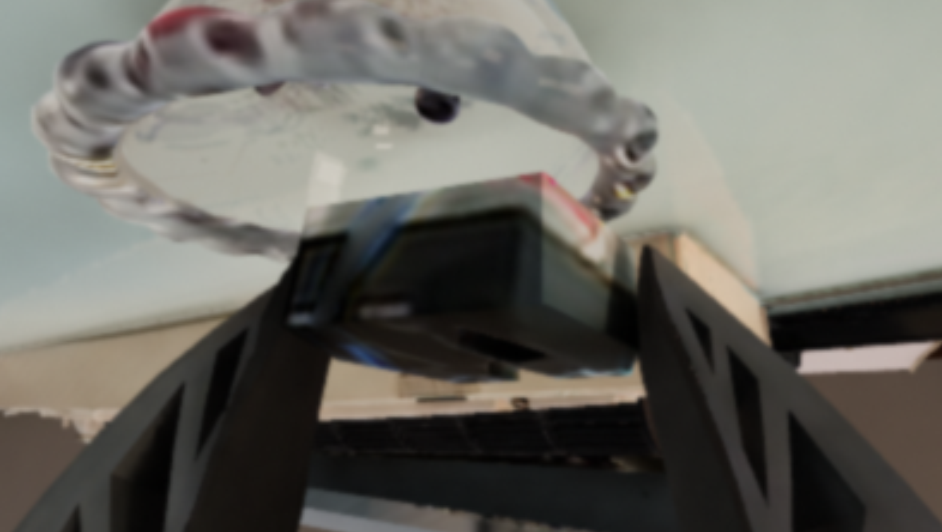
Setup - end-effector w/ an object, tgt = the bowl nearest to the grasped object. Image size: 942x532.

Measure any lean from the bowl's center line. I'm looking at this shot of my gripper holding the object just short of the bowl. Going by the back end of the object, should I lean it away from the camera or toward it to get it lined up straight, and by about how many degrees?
Away from the camera, 9.4°
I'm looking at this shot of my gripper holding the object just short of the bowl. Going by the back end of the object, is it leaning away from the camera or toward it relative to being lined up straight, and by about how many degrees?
Toward the camera, 9.4°
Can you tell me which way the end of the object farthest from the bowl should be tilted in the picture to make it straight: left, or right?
Right
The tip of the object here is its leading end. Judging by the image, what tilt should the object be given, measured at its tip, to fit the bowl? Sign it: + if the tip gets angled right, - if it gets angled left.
-2.8°
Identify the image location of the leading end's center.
(490, 258)
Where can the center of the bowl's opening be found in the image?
(386, 211)
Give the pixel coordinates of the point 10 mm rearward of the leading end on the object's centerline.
(490, 315)
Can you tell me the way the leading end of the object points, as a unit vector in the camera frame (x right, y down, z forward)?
[0.00, -0.92, 0.39]
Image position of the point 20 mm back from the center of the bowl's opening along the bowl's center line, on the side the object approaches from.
(384, 330)
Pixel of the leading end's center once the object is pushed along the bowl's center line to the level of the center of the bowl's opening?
(488, 209)
